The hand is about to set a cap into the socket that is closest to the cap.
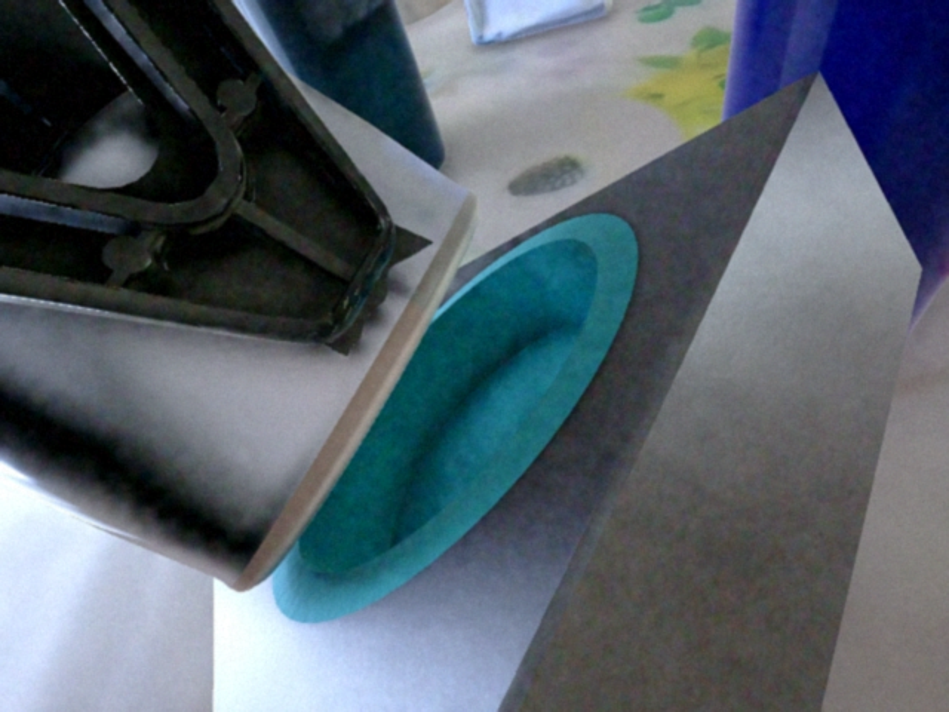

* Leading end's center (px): (372, 380)
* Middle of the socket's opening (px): (433, 380)
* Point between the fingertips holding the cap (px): (342, 329)
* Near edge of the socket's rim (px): (515, 433)
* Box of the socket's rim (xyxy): [298, 239, 597, 572]
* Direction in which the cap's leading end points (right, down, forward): [0.83, 0.50, 0.23]
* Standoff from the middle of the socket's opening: 9.5 mm
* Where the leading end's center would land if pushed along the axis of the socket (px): (412, 414)
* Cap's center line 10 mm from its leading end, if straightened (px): (326, 342)
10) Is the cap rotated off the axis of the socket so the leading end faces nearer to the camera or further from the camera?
Nearer
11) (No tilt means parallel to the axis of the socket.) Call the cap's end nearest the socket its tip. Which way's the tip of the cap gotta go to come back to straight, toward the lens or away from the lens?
Away
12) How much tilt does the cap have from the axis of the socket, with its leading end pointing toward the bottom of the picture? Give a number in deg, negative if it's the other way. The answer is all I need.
-11
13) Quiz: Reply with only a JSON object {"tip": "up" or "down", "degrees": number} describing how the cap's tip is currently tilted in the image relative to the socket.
{"tip": "up", "degrees": 11}
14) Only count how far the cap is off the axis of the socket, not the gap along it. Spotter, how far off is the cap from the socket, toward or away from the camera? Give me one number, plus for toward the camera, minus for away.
+3.5 mm
